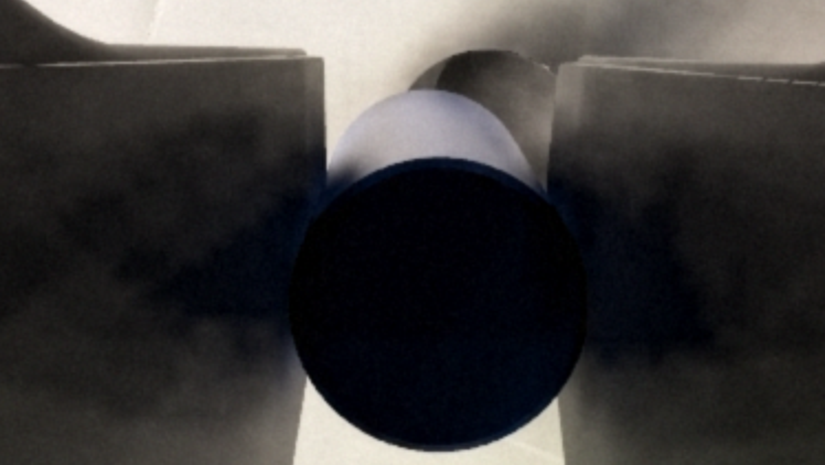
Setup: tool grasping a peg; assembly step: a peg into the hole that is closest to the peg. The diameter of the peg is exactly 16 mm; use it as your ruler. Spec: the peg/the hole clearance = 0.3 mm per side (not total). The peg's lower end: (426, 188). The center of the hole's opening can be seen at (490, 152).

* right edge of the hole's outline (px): (594, 158)
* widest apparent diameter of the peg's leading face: 200 px
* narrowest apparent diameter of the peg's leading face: 196 px
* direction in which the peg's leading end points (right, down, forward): [0.02, -0.12, 0.99]
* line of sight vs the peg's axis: 7 degrees
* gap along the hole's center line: 4 mm
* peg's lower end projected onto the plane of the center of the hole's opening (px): (439, 176)
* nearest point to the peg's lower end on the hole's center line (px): (479, 164)
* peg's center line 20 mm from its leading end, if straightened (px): (357, 254)
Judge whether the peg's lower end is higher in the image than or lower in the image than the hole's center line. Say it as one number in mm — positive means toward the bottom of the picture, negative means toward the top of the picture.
+2
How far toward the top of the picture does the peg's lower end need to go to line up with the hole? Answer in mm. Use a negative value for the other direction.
+2
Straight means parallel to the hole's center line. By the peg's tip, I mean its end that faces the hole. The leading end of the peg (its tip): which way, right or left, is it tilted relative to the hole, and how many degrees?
Left, 15°
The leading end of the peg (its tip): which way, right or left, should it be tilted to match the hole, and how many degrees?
Right, 15°
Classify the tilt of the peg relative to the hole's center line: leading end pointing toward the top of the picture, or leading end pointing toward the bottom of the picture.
down
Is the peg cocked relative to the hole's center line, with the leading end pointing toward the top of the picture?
no
